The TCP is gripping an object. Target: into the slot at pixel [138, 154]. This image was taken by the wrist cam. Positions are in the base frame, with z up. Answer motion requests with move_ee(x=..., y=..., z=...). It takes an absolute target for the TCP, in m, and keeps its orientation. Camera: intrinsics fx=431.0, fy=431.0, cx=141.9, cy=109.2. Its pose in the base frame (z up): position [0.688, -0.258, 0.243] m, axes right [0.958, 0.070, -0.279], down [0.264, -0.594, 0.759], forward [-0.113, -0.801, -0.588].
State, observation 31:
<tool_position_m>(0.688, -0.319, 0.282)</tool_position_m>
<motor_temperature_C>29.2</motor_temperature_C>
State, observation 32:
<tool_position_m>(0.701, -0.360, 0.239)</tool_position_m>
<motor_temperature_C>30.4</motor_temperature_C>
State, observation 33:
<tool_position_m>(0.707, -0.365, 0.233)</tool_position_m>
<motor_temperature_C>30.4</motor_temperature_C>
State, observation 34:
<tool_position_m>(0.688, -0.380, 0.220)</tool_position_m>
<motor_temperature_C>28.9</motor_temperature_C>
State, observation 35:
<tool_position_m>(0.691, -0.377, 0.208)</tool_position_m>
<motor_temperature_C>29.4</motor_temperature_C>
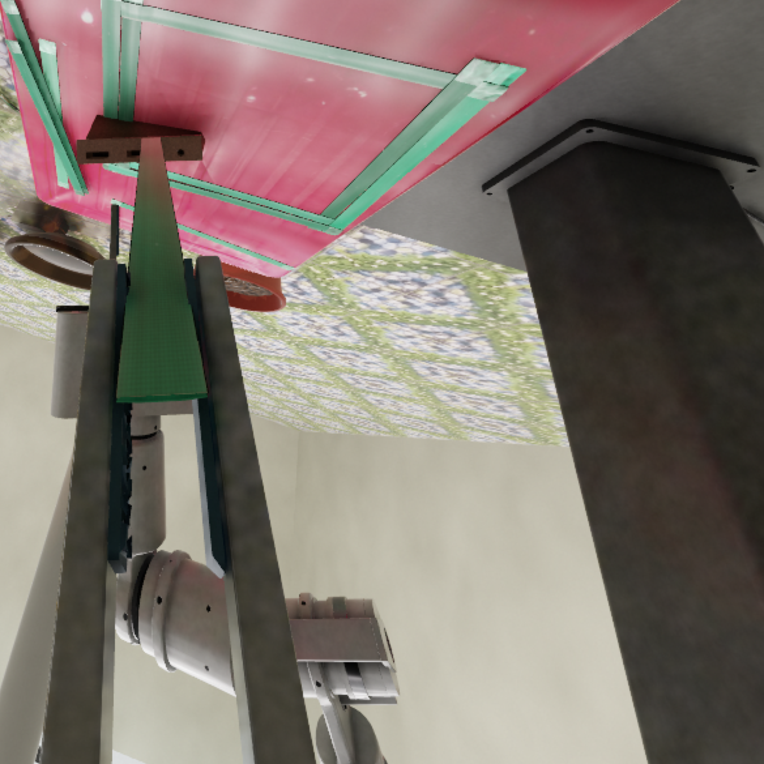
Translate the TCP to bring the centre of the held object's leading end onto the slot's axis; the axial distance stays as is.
move_ee(x=0.682, y=-0.387, z=0.222)
